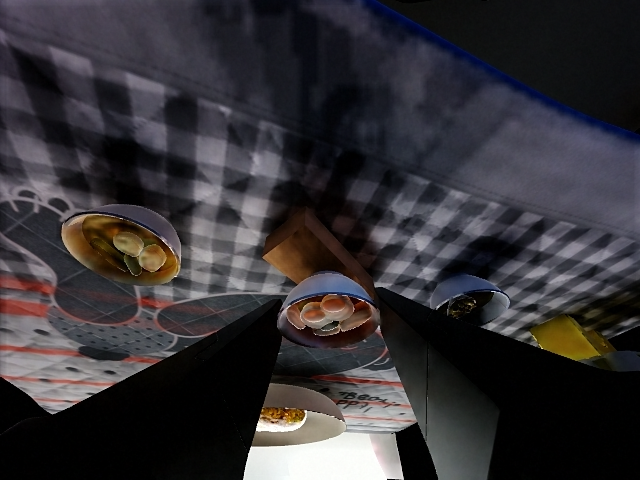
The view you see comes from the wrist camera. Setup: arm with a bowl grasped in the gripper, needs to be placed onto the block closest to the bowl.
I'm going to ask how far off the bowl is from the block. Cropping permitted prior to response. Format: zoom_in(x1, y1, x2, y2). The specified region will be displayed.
zoom_in(220, 200, 430, 410)
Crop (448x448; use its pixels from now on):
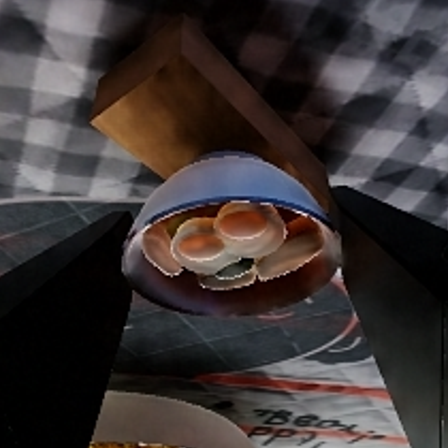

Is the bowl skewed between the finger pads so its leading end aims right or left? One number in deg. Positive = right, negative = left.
-1

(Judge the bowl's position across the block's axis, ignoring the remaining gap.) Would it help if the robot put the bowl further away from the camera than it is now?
Yes

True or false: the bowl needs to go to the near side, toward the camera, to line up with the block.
False

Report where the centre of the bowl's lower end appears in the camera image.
(226, 183)

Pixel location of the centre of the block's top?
(225, 170)

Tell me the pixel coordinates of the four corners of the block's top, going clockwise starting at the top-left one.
(79, 118), (182, 53), (343, 212), (254, 249)

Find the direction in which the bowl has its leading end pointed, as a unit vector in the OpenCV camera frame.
[-0.03, -0.66, 0.75]

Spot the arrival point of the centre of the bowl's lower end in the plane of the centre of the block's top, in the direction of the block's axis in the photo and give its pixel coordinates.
(225, 162)

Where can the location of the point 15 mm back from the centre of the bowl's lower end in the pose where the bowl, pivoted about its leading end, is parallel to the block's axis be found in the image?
(229, 243)

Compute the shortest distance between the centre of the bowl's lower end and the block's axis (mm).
2.9
